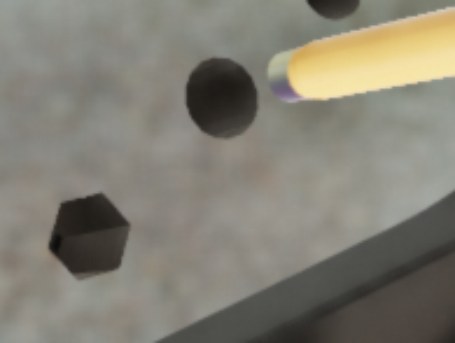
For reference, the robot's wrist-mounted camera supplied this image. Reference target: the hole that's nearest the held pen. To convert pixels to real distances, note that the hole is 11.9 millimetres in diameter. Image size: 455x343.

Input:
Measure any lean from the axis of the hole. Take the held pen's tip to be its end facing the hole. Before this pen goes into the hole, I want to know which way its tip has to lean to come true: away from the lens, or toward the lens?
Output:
Away from the lens
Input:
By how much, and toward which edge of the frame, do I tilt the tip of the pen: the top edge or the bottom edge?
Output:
4.4° toward the bottom edge
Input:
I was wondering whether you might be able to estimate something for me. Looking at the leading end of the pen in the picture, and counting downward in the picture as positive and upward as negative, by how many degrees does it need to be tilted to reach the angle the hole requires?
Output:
+4.4°
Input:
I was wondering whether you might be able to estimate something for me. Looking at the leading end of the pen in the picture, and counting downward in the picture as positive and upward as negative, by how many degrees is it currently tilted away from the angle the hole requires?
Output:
-4.4°
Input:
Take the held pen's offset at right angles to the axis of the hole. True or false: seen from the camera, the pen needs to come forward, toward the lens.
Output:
False
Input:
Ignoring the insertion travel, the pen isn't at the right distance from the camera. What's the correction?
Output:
Move it farther from the camera.
